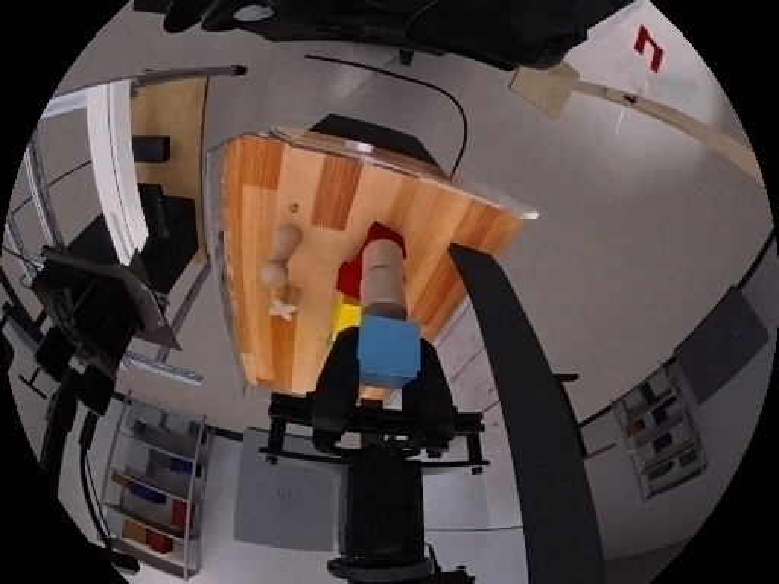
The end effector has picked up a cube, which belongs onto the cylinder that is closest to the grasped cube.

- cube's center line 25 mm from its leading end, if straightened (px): [387, 370]
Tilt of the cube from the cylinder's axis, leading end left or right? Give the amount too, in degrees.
right, 7 deg
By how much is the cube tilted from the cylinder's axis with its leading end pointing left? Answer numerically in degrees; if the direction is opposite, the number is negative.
-7
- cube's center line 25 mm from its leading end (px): [382, 374]
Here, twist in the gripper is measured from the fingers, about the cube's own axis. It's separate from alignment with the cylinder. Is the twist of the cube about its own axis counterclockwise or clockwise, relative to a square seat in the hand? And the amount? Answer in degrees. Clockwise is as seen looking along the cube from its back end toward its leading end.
clockwise, 1 deg
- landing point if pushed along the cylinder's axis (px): [383, 311]
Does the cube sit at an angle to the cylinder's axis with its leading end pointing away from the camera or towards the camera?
towards
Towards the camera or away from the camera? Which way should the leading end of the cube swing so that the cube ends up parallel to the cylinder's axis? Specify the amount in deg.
away, 12 deg
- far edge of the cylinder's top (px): [385, 332]
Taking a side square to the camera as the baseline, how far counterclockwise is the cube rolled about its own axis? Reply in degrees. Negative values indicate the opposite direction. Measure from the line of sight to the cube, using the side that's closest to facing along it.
-12
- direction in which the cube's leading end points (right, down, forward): [0.05, -0.83, 0.55]
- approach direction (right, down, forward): [-0.06, -0.70, 0.72]
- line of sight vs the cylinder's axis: 50 deg
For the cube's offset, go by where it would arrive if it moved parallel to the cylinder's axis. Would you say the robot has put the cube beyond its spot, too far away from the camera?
No
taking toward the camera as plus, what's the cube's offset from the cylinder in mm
+5.4 mm
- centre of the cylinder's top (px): [384, 317]
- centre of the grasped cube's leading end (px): [385, 330]
